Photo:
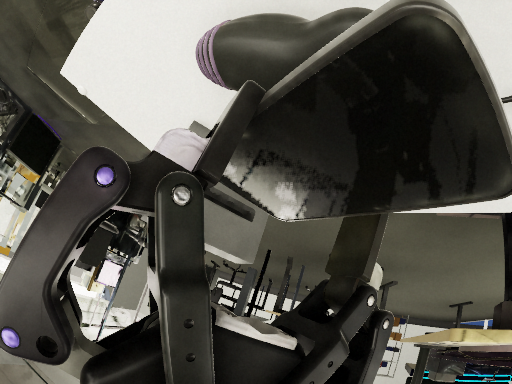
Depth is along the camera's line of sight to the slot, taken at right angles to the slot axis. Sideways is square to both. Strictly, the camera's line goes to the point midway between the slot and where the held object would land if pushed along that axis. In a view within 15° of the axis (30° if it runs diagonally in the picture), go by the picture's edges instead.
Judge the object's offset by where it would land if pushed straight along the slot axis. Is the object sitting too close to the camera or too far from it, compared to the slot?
Too close

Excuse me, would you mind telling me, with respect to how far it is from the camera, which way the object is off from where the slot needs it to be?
Too near the camera

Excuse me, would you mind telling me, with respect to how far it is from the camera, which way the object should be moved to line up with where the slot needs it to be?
Farther from the camera

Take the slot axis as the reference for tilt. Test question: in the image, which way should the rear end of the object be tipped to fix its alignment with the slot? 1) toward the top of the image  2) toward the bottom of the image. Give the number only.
1

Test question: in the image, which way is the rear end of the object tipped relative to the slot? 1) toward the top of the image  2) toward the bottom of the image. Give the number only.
2

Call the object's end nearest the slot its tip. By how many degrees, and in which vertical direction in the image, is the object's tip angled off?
3° up

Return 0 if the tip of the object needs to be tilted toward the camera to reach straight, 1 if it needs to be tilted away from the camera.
0

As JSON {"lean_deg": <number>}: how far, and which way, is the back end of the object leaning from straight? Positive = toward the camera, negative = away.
{"lean_deg": 5}

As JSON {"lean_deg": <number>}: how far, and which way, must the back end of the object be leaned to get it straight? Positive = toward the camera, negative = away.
{"lean_deg": -5}

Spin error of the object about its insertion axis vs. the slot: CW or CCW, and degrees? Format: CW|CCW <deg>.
CW 4

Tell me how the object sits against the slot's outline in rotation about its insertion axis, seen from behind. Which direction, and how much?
Clockwise, 4 degrees
